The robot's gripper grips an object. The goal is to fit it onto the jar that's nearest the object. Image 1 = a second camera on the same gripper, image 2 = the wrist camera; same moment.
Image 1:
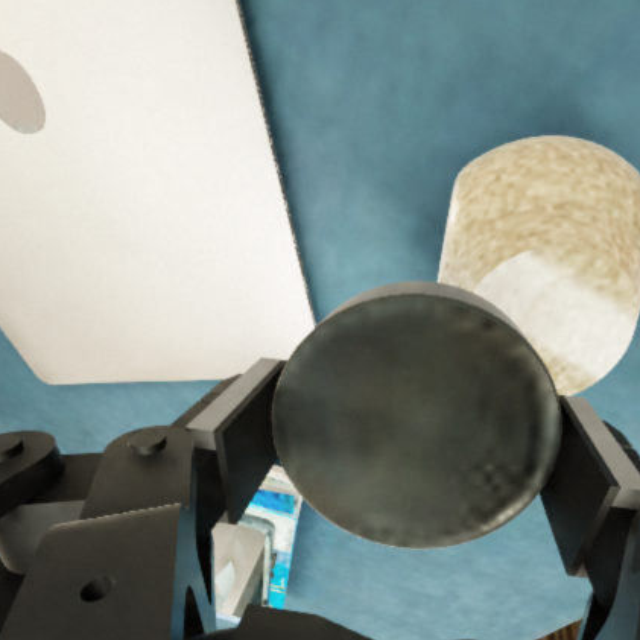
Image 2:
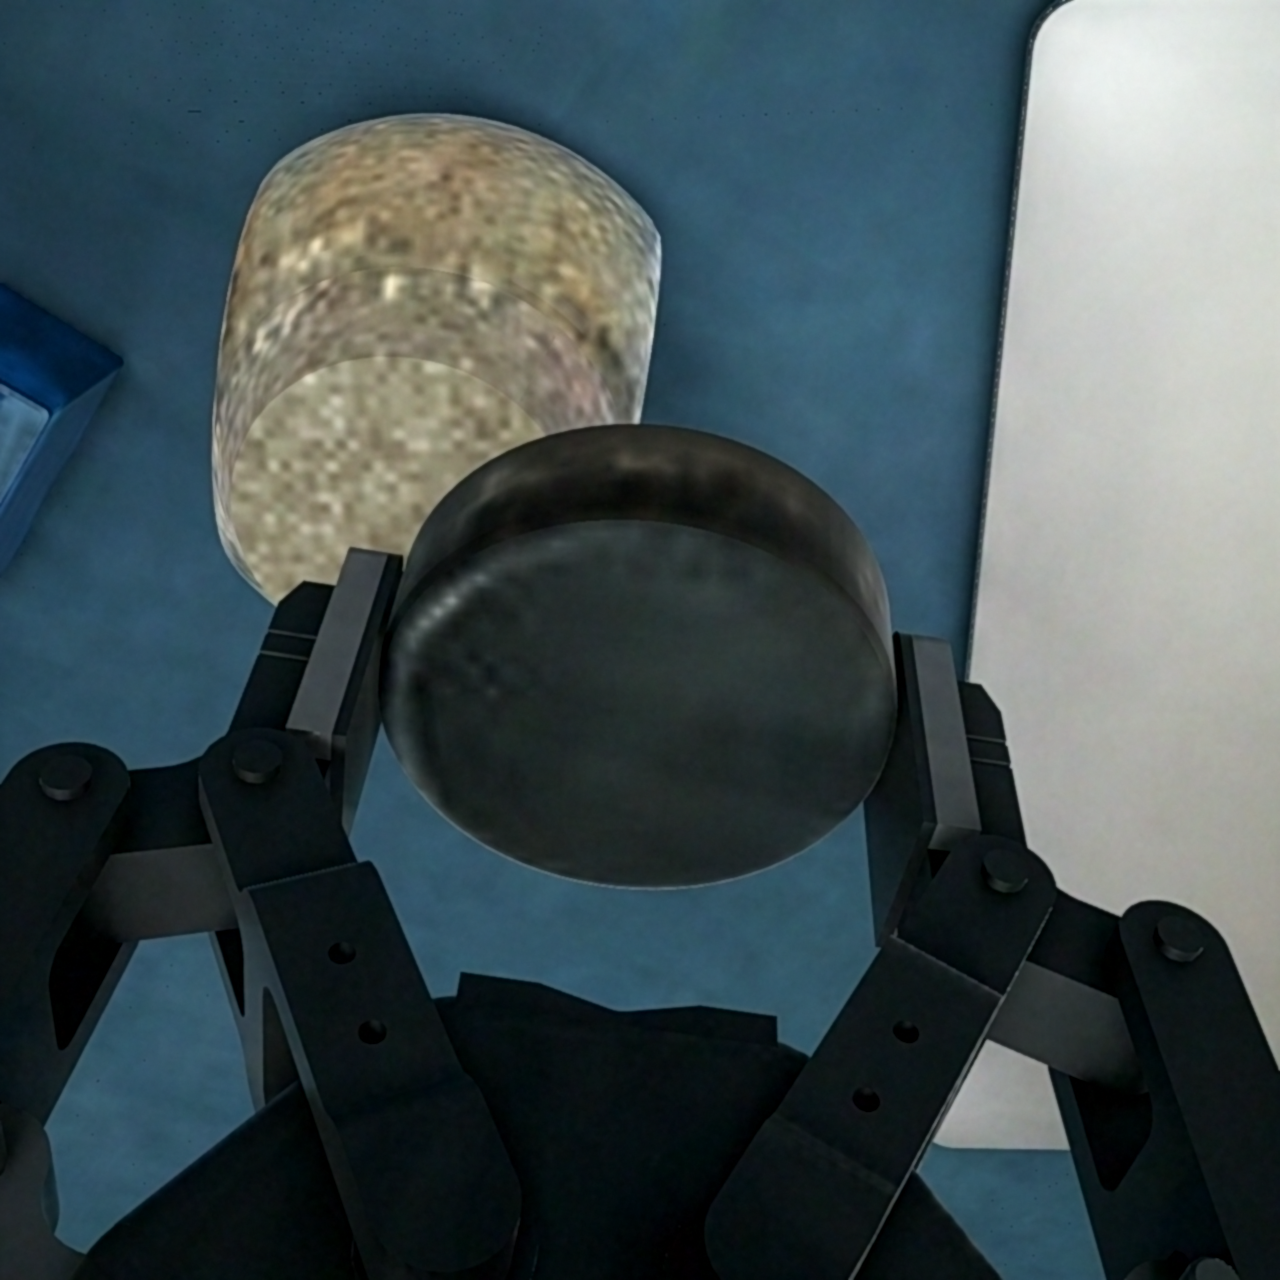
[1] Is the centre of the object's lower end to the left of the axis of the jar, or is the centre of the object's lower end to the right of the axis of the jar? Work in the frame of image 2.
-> right
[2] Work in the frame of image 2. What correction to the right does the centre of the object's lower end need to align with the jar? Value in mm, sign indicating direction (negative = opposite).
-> -36.8
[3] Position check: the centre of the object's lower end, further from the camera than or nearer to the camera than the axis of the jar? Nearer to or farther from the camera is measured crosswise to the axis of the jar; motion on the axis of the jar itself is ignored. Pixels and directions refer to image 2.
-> nearer
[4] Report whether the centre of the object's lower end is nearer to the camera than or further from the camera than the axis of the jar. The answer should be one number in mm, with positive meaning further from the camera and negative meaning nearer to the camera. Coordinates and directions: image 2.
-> -10.7
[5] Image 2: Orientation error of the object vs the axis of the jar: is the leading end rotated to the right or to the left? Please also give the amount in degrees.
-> right, 1°
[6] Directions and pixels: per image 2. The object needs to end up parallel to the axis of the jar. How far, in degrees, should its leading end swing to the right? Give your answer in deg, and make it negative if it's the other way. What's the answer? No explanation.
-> -1
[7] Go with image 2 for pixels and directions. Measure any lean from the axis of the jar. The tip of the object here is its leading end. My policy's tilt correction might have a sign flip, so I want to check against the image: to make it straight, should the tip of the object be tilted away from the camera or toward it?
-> The tip should be tilted away from the camera.
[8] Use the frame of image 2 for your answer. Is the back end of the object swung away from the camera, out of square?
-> Yes
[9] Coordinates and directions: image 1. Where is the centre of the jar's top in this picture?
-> (542, 334)
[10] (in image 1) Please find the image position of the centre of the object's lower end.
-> (414, 409)
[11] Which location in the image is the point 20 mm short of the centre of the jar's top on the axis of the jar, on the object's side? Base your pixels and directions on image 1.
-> (554, 365)
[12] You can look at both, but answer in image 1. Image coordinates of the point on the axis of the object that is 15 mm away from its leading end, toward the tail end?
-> (411, 437)
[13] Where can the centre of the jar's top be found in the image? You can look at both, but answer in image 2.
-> (404, 520)
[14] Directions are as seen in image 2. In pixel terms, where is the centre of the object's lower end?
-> (643, 627)
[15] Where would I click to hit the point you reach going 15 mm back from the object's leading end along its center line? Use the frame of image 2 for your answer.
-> (636, 704)
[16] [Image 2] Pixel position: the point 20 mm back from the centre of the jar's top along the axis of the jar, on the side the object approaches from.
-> (383, 582)
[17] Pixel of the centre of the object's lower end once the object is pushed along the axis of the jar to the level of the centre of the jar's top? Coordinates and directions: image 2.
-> (647, 503)
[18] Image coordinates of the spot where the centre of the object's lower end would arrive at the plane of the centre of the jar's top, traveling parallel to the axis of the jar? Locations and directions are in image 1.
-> (423, 345)
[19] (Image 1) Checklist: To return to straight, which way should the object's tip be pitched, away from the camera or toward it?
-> The tip should be pitched 9° toward the camera.
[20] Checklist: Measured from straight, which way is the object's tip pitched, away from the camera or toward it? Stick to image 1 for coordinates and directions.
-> The tip is pitched 9° away from the camera.
